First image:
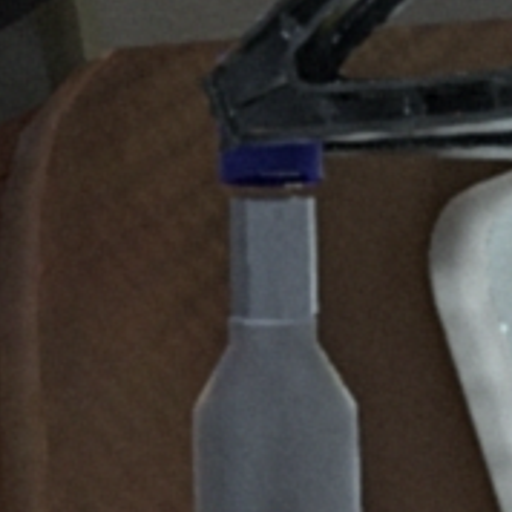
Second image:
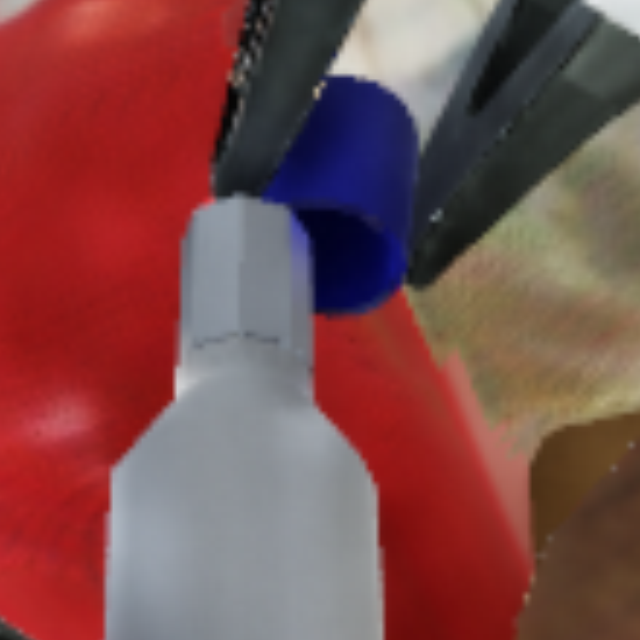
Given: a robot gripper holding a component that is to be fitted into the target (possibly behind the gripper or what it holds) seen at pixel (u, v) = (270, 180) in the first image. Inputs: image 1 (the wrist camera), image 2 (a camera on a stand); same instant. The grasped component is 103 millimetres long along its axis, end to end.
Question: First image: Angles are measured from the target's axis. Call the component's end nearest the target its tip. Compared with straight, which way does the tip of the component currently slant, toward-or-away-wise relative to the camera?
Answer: Toward the camera
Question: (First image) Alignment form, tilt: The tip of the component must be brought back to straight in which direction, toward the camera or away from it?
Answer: The tip must be brought back 9° away from the camera.
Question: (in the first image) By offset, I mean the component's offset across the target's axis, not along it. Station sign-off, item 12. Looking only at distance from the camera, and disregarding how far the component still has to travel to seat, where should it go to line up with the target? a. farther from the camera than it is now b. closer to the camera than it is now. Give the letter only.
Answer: a
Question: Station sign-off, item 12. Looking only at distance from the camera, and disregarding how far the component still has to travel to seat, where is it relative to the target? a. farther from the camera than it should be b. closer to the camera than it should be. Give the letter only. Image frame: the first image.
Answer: b
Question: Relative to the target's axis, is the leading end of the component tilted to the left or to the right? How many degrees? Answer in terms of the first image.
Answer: 0 degrees
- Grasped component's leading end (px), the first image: [272, 197]
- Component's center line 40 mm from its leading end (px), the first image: [278, 455]
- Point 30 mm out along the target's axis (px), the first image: [275, 363]
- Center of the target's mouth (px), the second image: [327, 260]
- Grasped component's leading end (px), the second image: [246, 240]
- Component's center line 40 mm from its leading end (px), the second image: [247, 555]
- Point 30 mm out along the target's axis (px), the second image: [295, 462]
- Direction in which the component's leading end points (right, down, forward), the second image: [-0.08, -0.88, 0.47]
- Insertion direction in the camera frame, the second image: [0.04, -0.83, 0.56]
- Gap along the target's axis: 4.1 mm
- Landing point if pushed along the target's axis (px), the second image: [251, 215]
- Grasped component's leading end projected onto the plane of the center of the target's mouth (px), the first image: [271, 172]
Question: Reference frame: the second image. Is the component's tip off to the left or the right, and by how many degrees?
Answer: The left, 9°
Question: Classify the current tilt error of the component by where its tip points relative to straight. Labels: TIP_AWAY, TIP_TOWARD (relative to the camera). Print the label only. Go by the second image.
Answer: TIP_TOWARD
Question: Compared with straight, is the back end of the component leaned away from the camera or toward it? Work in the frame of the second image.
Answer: Away from the camera
